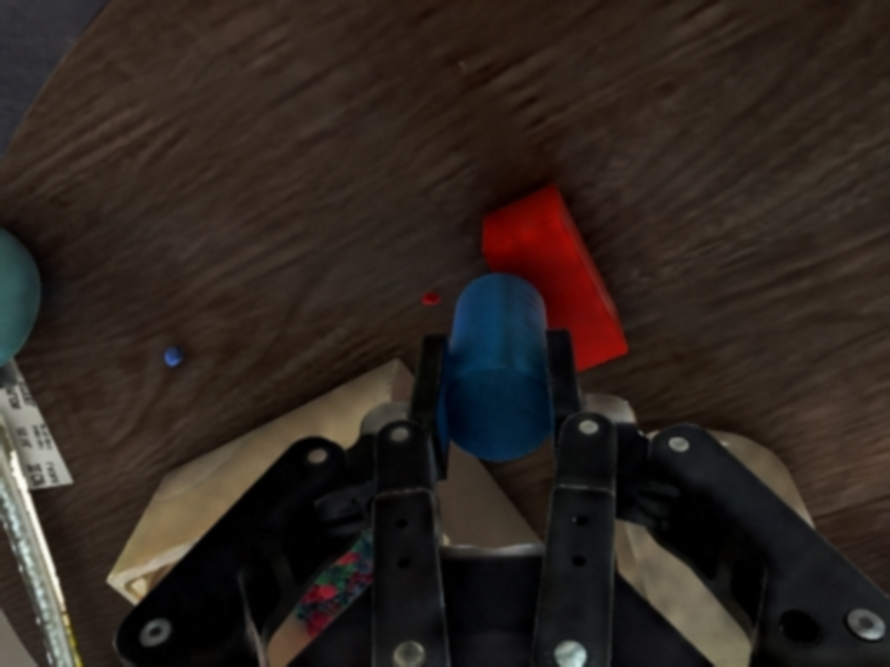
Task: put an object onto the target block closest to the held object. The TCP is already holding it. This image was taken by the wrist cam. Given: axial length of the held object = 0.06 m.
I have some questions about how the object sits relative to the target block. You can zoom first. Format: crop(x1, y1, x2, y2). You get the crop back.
crop(300, 60, 800, 560)
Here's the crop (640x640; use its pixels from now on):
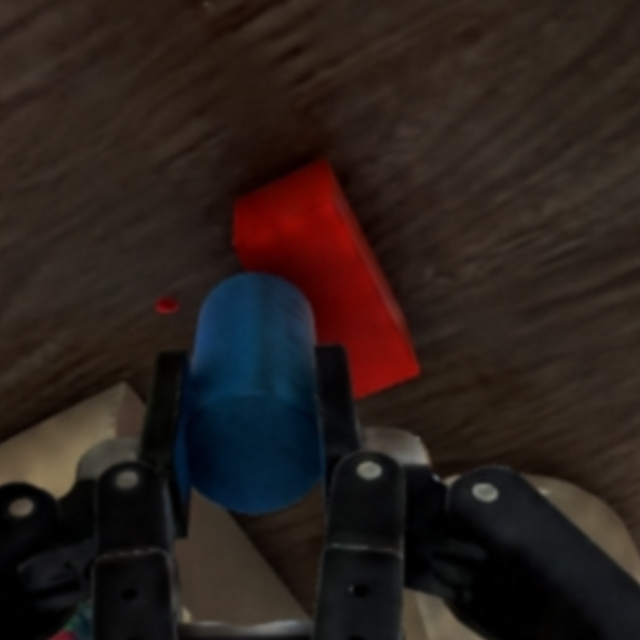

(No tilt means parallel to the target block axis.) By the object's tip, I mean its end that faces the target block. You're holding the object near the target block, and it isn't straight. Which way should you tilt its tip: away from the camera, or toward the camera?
toward

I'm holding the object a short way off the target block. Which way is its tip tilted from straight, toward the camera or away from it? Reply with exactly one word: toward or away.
away

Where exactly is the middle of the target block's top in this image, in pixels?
[329, 313]

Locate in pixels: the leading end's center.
[256, 324]

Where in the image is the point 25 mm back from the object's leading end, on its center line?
[254, 371]

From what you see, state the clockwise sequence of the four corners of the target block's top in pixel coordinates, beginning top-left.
[230, 246], [332, 199], [421, 375], [326, 412]

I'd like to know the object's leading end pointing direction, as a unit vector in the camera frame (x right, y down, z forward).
[0.08, -0.47, 0.88]

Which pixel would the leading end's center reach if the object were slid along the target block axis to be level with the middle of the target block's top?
[256, 311]
